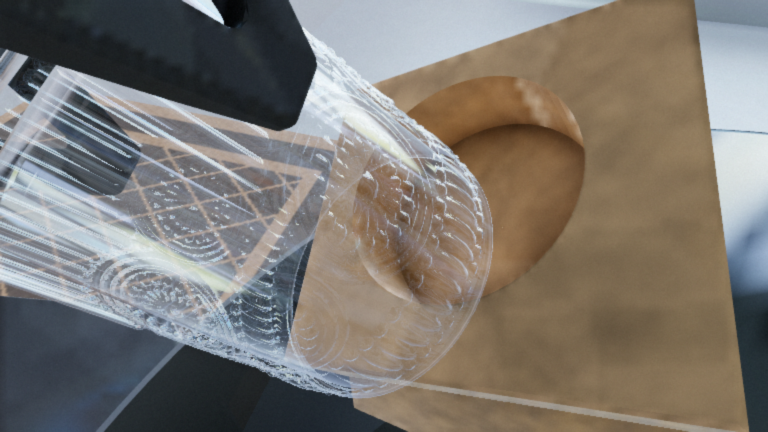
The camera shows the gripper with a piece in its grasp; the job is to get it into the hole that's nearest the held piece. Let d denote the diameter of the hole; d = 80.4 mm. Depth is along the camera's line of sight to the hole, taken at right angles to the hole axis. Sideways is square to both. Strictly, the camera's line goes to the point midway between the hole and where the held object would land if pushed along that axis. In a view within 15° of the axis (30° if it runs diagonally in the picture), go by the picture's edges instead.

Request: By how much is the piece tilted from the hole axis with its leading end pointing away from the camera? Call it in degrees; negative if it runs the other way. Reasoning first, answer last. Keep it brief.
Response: Leading end at [376, 262]
50 mm back along its center line: [241, 184]
If it were straight, that would be at [247, 190]
The difference has a component of 9.5 px away from the camera
At about 2.29 px/mm, that's 9.5 / 2.29 = 4.1 mm
Its rear end leans asin(4.1 / 50) = 5° that way, so its leading end points toward the camera
Final answer: -5
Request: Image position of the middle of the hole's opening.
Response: [450, 181]
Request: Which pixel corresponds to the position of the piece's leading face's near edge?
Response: [457, 342]
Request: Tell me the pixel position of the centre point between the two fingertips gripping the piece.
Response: [195, 144]
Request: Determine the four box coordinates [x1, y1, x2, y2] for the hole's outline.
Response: [352, 76, 584, 305]
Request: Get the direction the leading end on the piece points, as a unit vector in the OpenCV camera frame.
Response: [0.62, 0.43, 0.65]
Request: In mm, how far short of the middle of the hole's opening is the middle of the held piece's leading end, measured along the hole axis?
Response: 7.5 mm
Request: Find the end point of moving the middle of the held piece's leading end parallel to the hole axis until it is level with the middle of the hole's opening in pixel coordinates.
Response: [390, 270]
